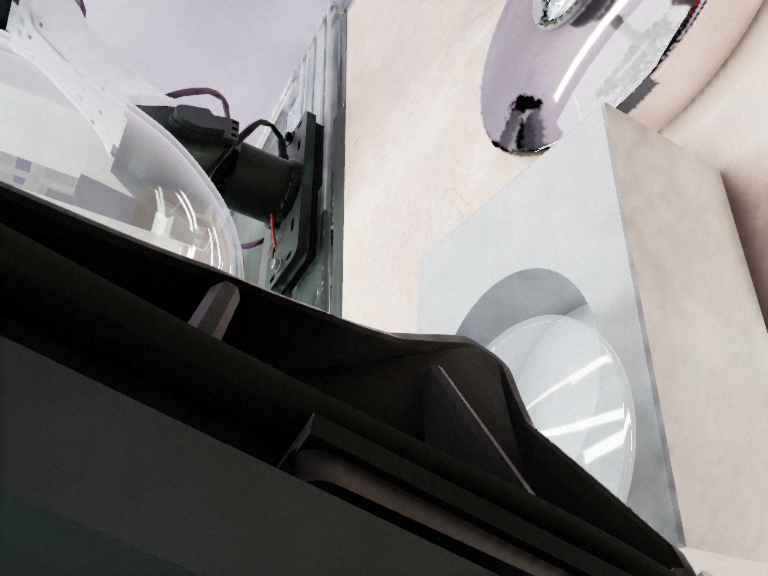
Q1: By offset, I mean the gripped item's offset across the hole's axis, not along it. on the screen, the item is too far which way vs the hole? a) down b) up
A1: a
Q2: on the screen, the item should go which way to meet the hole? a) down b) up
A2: b
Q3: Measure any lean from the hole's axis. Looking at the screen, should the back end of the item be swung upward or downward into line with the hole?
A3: downward
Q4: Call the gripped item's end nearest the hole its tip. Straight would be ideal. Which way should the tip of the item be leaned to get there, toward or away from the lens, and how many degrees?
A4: Away from the lens, 2°
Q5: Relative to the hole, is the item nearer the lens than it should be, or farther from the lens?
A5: Nearer
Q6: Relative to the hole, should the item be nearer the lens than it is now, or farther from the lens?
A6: Farther
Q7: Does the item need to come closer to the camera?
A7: No.
